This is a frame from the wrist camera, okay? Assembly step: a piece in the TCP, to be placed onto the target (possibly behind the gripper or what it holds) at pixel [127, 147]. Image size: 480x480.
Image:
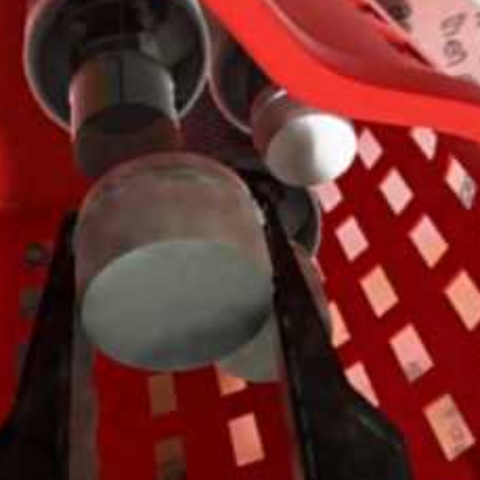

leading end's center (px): (166, 219)
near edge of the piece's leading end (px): (159, 150)
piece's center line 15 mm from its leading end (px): (177, 300)
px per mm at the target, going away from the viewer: 4.2
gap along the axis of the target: 23.5 mm
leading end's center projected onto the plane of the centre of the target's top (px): (152, 123)

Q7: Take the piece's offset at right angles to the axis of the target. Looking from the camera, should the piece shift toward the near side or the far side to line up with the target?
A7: Far side

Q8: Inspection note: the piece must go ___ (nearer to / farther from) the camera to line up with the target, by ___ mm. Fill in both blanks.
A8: Farther from, 4.9 mm

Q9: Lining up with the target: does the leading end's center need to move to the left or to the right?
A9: left
